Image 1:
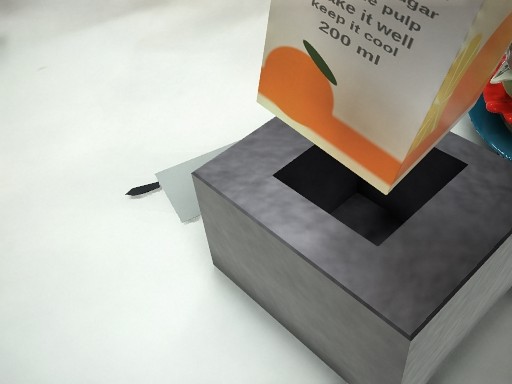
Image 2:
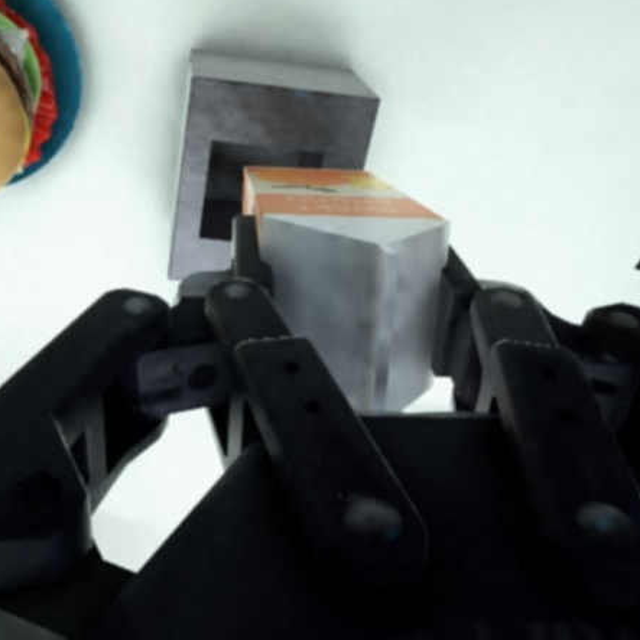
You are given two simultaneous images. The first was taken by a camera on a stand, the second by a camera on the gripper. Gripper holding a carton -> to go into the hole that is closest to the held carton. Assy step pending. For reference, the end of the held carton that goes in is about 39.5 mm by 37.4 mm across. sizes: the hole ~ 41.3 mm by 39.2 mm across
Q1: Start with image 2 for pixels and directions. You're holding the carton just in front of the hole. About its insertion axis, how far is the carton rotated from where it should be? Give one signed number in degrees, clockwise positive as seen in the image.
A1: -5°

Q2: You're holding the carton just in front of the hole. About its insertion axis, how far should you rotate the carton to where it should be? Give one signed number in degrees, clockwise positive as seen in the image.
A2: +5°

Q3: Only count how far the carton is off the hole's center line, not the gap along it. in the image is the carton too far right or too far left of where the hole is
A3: too far right

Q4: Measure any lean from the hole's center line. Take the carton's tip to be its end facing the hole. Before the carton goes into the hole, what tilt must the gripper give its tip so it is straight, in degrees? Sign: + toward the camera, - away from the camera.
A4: +14°

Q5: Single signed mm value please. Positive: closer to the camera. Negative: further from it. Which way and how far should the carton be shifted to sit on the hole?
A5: -1

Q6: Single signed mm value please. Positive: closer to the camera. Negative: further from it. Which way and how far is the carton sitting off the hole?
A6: 1

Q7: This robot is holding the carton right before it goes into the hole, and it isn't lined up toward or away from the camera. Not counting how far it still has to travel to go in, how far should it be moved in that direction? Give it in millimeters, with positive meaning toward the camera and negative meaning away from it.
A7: -1 mm
